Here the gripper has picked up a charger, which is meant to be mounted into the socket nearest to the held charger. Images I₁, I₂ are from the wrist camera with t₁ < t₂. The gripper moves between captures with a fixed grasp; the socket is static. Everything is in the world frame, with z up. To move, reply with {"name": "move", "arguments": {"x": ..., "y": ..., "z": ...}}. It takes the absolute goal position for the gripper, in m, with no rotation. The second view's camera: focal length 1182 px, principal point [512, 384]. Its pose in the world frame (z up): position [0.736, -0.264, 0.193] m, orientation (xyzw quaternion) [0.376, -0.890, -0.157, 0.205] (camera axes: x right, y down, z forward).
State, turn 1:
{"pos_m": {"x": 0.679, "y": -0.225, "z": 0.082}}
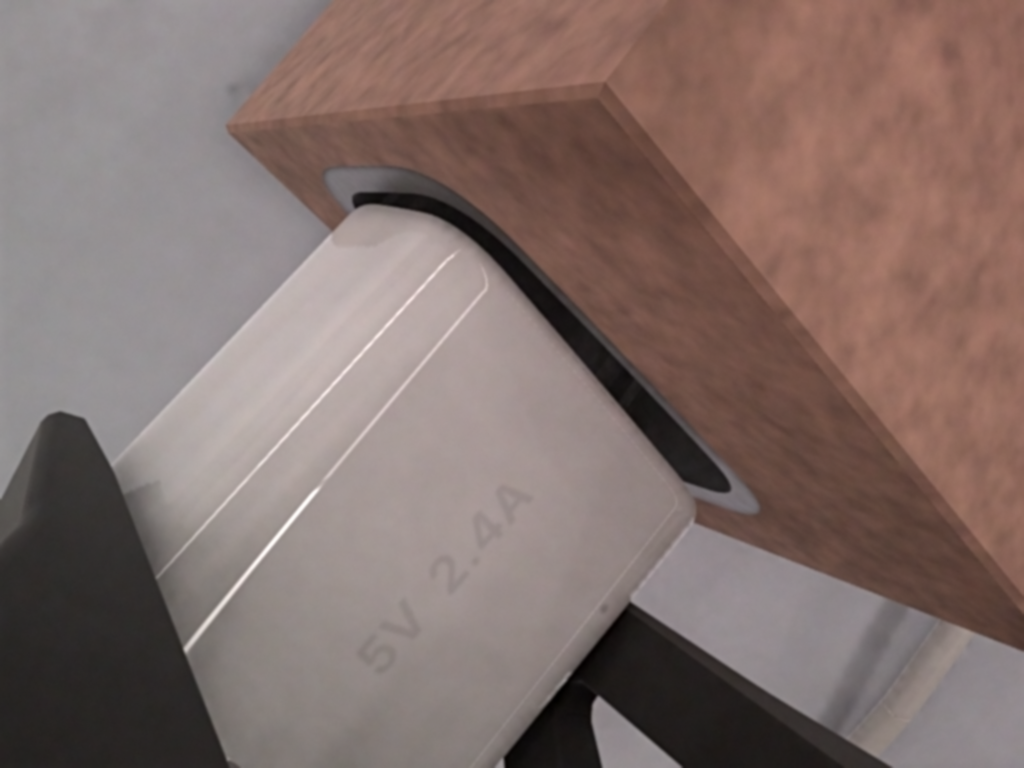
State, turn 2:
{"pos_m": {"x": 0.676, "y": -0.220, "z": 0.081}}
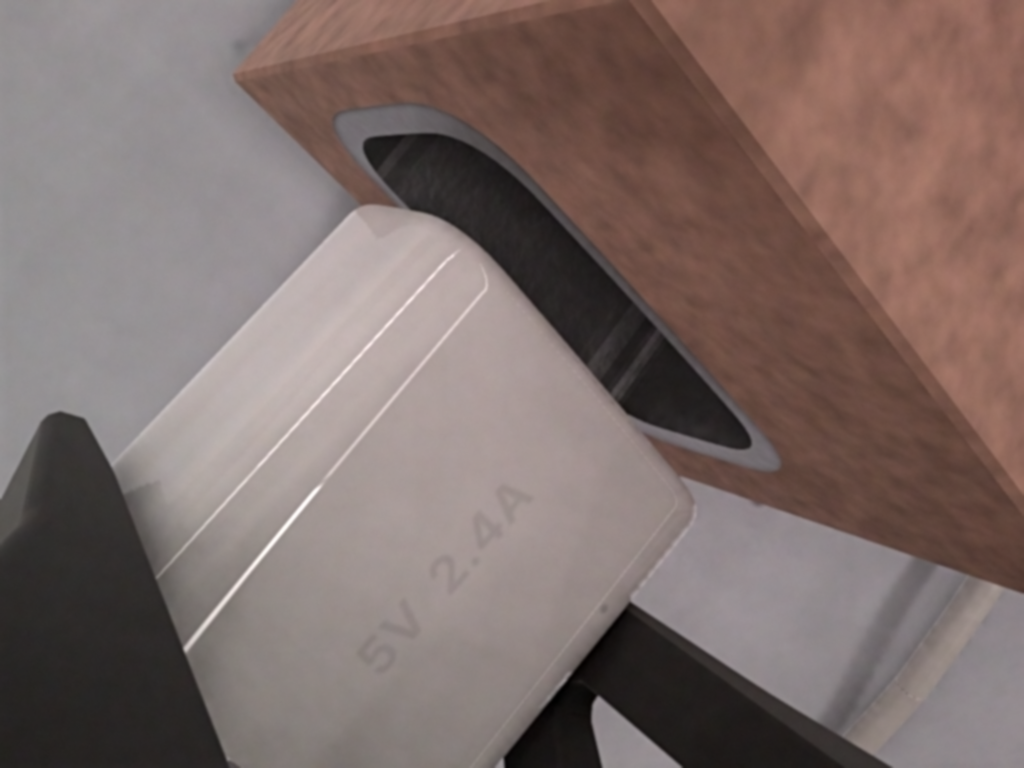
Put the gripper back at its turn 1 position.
{"name": "move", "arguments": {"x": 0.679, "y": -0.225, "z": 0.082}}
